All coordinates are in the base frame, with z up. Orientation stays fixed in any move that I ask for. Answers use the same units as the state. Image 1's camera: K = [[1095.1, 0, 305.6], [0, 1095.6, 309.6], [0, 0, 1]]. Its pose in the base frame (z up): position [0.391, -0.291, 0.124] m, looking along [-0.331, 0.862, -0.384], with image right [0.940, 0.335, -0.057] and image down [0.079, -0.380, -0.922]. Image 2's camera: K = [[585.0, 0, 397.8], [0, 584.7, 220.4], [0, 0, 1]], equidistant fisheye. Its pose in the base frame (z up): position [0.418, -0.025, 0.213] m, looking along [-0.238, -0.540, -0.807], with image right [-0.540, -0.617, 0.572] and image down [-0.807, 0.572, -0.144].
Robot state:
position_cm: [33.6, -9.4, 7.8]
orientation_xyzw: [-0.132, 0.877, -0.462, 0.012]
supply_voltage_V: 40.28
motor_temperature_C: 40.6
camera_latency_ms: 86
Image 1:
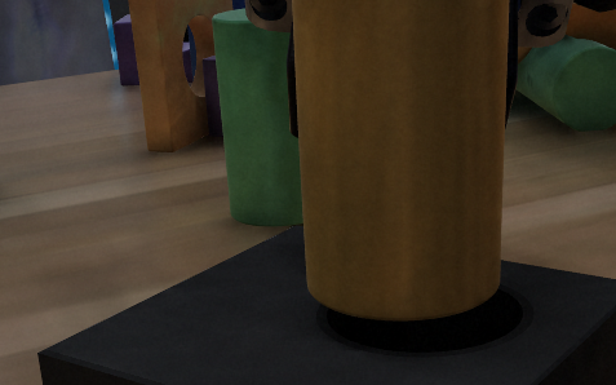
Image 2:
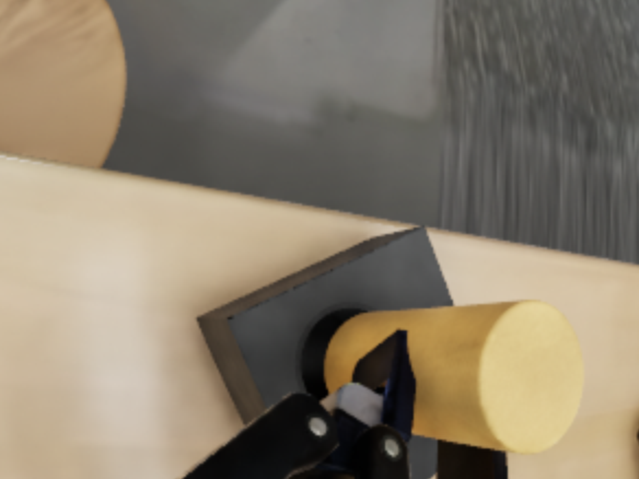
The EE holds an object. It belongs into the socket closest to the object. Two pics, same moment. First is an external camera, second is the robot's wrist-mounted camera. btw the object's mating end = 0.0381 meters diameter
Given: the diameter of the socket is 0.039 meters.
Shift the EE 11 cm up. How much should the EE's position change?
[0.0, 0.0, 11.0]

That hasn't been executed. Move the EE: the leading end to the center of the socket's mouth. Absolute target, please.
[34.0, -9.2, 7.1]
